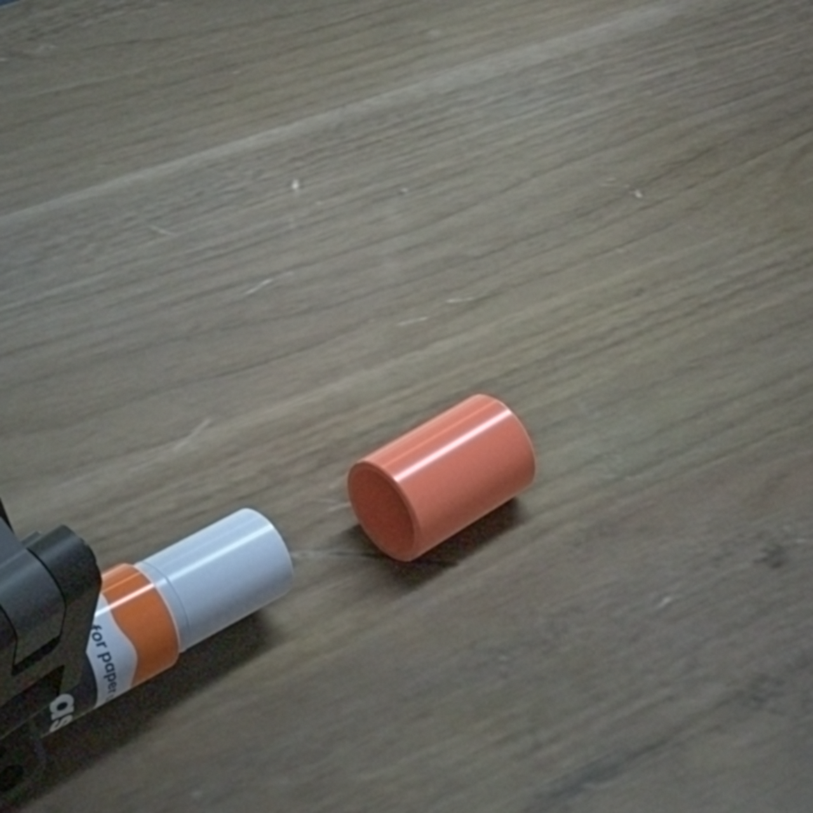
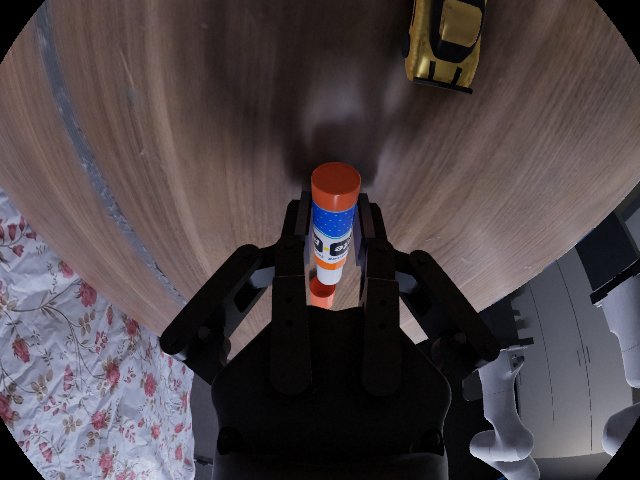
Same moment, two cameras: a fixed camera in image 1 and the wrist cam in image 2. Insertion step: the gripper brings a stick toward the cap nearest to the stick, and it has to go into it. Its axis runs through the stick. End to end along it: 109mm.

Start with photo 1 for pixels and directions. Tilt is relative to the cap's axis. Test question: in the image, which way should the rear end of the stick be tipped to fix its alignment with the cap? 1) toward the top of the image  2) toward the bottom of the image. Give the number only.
2
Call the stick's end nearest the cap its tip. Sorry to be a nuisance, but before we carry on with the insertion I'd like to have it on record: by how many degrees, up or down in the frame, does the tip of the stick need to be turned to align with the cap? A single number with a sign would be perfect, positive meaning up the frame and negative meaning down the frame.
+2°
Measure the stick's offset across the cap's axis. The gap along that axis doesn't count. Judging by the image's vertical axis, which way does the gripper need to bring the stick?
Down
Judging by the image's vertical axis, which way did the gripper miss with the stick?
Up
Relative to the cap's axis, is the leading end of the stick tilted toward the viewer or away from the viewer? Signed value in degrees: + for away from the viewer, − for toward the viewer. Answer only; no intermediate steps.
2
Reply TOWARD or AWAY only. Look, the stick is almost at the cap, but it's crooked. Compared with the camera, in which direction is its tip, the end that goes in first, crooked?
AWAY
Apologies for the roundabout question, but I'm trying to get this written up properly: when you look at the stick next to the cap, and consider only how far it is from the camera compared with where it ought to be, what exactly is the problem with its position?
It's too far from the camera
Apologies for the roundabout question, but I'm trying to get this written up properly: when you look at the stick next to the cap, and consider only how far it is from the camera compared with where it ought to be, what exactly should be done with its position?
Move it closer to the camera
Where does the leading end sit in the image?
(263, 551)
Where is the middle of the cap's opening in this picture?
(382, 511)
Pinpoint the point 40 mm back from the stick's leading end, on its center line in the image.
(112, 632)
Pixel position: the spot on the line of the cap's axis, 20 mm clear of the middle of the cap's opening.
(313, 553)
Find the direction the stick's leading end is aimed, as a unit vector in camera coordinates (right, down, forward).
[0.75, -0.38, 0.54]
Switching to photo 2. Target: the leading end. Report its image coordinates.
(329, 273)
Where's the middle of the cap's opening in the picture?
(322, 285)
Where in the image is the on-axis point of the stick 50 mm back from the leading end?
(331, 242)
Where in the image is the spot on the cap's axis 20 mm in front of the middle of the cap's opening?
(322, 276)
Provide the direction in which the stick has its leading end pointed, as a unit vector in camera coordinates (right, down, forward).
[0.00, 0.54, 0.84]
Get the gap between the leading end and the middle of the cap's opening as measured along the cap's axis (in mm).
29.5 mm
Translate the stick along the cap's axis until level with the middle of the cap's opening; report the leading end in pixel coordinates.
(328, 288)
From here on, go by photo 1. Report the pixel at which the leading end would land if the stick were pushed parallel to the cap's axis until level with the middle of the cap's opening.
(367, 490)
